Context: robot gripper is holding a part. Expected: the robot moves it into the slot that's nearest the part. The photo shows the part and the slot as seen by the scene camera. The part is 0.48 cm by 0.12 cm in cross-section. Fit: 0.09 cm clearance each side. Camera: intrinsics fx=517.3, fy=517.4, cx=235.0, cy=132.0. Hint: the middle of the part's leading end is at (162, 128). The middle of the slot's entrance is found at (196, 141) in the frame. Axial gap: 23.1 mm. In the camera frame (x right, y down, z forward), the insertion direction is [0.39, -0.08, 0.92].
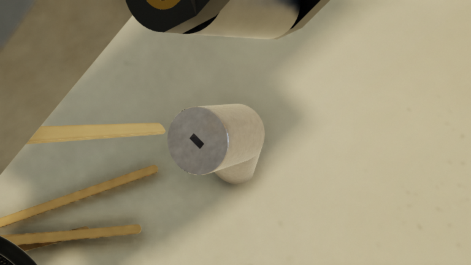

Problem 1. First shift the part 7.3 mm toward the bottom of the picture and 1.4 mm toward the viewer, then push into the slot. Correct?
Not yet. Swing the part's tail end 4° away from the viewer, pivoting on its leading end. Turn it 8° anticlockwise, as seen from its tail end. Then make that move, and push it straight in.
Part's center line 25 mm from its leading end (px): (128, 130)
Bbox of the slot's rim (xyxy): [189, 133, 204, 149]
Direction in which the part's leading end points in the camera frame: [0.33, -0.03, 0.94]
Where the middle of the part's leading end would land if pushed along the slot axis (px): (191, 124)
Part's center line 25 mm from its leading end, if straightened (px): (124, 133)
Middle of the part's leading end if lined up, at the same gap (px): (168, 146)
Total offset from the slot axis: 7.5 mm
